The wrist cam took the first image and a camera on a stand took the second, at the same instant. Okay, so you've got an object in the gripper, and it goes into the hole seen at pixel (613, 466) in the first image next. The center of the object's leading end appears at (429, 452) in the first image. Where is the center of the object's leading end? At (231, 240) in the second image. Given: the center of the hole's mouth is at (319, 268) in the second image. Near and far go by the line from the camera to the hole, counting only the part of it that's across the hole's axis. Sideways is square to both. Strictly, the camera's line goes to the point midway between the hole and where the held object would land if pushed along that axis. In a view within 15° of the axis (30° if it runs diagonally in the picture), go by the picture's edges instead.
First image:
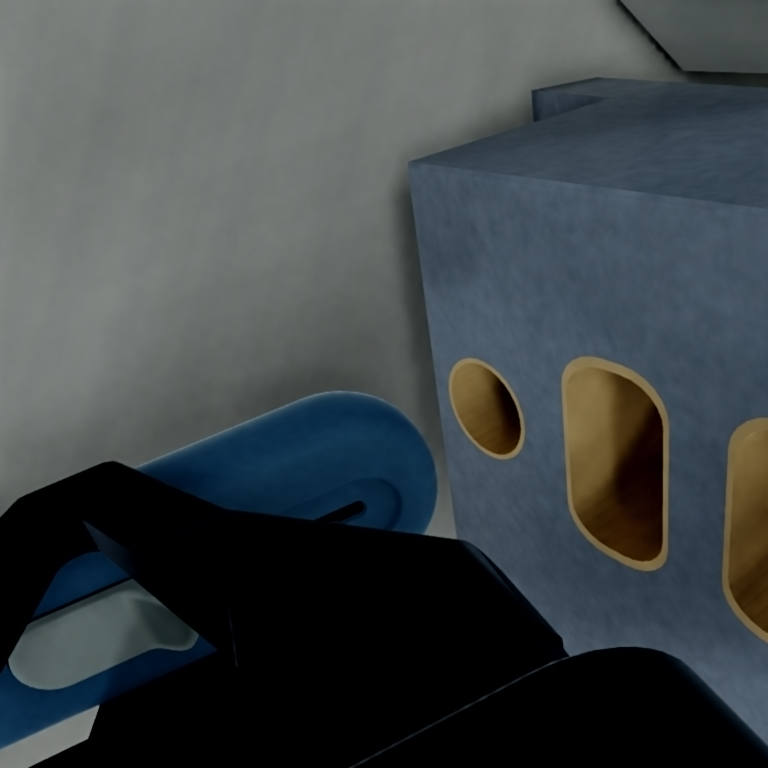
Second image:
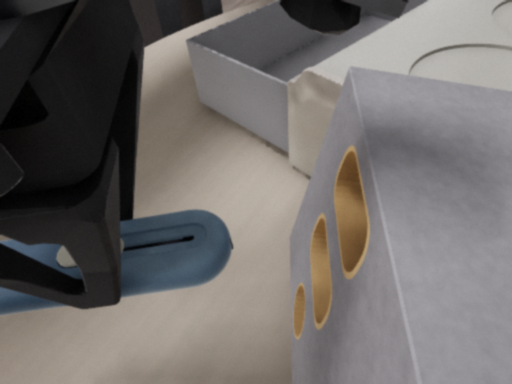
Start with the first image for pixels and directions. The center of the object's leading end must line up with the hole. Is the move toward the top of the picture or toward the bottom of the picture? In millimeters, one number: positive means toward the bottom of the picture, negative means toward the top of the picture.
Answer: 16.7
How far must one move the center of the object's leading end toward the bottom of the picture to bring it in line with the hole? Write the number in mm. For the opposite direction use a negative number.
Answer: 16.7
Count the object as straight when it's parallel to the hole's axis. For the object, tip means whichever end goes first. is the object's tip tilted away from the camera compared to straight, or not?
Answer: no
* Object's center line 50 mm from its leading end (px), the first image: (110, 590)
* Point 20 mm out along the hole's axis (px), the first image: (529, 520)
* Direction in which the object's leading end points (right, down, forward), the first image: [0.91, -0.37, 0.18]
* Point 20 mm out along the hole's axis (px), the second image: (261, 261)
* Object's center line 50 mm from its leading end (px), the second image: (102, 261)
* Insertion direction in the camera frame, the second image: [0.99, 0.13, 0.08]
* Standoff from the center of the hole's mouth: 30.3 mm
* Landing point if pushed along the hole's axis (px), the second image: (310, 250)
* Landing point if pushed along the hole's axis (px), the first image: (566, 378)
